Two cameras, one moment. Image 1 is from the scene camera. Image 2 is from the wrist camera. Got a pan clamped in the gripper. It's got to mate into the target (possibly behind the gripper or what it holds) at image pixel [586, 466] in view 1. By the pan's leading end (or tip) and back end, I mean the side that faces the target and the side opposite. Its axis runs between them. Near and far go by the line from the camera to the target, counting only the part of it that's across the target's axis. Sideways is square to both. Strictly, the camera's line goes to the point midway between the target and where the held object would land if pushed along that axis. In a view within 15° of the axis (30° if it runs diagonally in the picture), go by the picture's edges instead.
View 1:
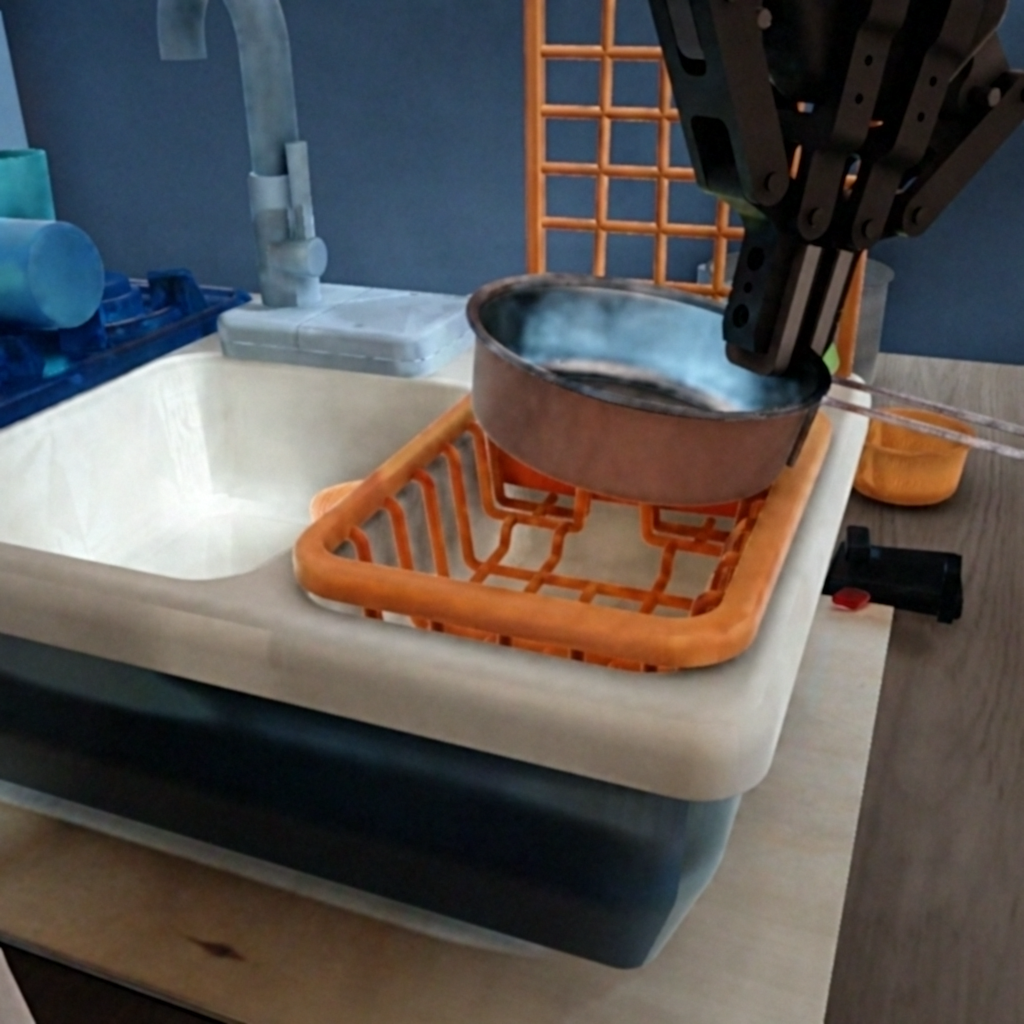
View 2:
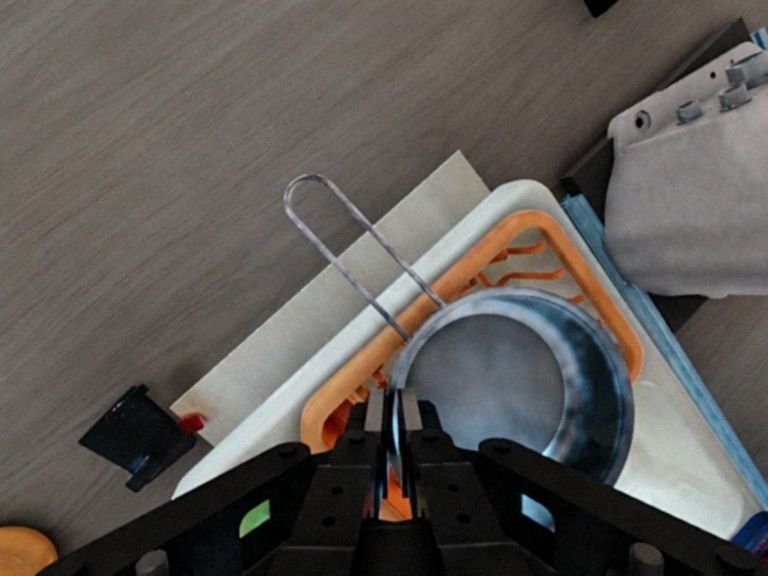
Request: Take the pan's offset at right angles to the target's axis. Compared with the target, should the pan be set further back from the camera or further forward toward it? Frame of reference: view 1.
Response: Further forward
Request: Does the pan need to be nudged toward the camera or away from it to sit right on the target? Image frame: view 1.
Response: Toward it
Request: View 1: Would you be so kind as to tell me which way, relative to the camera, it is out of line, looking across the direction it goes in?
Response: Away from the camera
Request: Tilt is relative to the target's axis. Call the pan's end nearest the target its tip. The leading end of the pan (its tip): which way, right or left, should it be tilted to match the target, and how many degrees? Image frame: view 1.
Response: Right, 10°
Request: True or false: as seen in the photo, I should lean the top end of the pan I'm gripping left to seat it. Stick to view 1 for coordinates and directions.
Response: True
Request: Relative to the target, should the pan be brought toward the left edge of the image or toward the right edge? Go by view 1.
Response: It should be brought toward the left edge.
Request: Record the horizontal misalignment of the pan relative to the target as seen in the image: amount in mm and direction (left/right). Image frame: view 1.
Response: 11 mm right
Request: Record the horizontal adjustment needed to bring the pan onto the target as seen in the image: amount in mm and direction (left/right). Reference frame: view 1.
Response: 11 mm left
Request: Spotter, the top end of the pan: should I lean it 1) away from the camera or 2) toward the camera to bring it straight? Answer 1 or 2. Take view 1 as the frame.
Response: 1
